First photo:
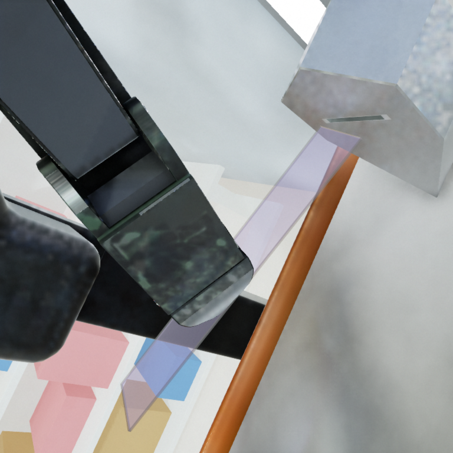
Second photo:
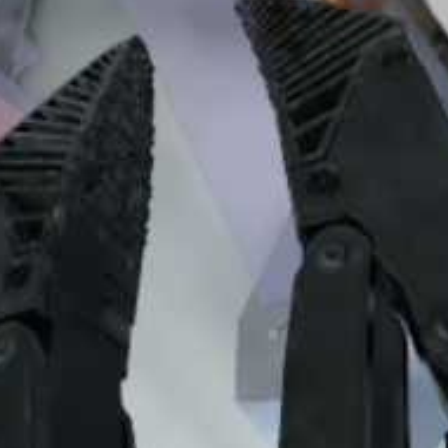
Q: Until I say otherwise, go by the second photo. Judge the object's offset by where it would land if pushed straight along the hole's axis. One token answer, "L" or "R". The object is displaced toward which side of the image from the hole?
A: R

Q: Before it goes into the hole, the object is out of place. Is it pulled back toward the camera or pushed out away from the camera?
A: Pulled back

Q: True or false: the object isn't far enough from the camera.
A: True

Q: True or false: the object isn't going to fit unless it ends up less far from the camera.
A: False

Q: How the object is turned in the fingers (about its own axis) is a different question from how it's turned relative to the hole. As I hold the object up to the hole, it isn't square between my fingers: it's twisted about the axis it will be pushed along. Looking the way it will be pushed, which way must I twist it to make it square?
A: Clockwise

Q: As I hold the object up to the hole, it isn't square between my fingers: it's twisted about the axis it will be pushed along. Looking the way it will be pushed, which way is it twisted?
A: Counterclockwise

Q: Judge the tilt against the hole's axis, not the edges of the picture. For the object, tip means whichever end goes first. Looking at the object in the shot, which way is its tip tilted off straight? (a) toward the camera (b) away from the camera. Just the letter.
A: b

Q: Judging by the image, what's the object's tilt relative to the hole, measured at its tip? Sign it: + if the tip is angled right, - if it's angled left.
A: -12°

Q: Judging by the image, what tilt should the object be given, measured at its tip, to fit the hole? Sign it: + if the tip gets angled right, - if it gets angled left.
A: 12°
